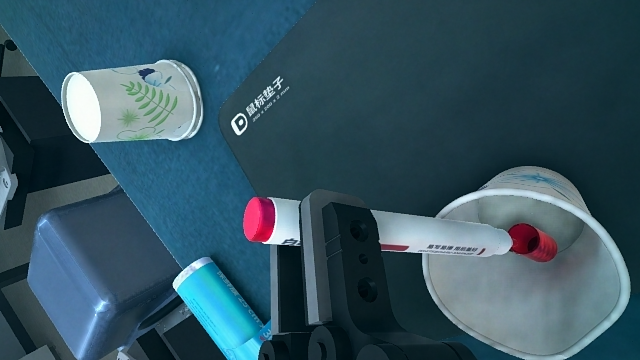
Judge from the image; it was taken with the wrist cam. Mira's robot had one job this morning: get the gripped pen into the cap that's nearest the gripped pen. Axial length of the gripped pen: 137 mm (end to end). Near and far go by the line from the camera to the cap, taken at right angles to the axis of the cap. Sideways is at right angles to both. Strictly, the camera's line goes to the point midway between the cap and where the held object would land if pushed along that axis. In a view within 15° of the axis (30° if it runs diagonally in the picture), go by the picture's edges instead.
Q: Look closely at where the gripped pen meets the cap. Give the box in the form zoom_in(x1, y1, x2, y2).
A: zoom_in(460, 190, 560, 290)
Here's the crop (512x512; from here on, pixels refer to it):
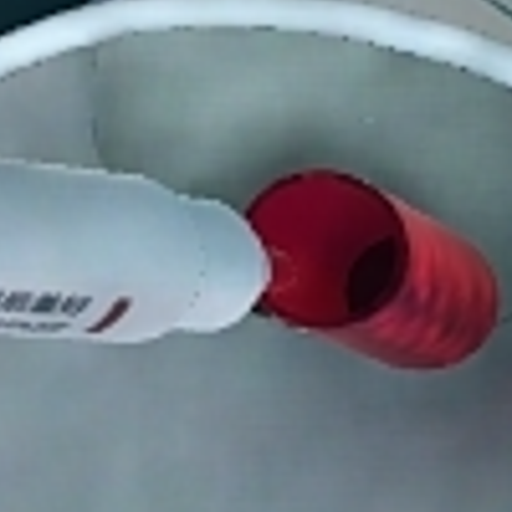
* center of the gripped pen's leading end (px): x=282, y=272
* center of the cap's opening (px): x=319, y=248
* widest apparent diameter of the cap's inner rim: 152 px
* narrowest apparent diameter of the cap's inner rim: 139 px
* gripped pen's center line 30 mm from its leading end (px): x=85, y=253
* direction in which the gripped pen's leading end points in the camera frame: [0.84, 0.14, 0.52]
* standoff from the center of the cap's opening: 7.3 mm
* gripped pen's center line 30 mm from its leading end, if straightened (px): x=157, y=214
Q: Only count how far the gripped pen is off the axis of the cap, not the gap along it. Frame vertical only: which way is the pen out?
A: Toward the bottom
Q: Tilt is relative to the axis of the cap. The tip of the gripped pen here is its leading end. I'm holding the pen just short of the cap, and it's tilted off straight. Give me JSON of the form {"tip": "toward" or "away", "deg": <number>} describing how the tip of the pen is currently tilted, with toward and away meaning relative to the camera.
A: {"tip": "toward", "deg": 8}
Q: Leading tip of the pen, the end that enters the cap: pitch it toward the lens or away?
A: Away
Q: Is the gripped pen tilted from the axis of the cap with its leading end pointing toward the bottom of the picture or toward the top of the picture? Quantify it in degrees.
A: up, 11 degrees
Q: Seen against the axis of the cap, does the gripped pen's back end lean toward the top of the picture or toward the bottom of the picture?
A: down
